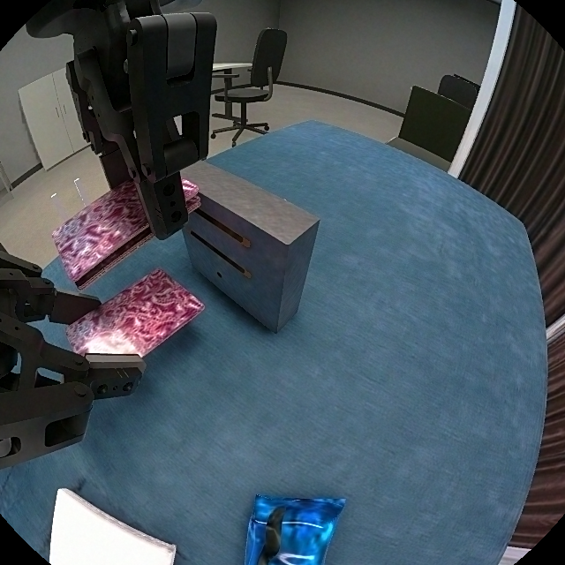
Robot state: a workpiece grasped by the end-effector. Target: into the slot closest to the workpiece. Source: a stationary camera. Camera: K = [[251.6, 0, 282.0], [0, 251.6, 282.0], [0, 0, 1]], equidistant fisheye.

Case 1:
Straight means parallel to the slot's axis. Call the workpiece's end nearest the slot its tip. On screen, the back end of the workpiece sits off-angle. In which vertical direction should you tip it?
Down

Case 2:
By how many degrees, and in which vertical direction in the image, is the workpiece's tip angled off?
5° down

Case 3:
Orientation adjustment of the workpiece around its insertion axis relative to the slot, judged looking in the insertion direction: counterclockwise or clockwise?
clockwise

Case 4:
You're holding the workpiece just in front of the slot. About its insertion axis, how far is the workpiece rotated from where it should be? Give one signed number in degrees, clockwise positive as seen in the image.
-5°

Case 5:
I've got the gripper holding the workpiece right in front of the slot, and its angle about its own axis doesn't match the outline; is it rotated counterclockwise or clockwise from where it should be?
It's rotated 5° counterclockwise from where it should be.

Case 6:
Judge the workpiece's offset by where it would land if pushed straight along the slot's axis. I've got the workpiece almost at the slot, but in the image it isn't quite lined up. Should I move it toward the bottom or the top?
top

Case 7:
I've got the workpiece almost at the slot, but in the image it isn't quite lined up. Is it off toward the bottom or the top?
bottom

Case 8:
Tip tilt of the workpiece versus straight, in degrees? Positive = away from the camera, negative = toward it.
+8°

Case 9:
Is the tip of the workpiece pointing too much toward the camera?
No

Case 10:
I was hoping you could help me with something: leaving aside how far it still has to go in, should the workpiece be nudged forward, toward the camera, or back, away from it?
forward
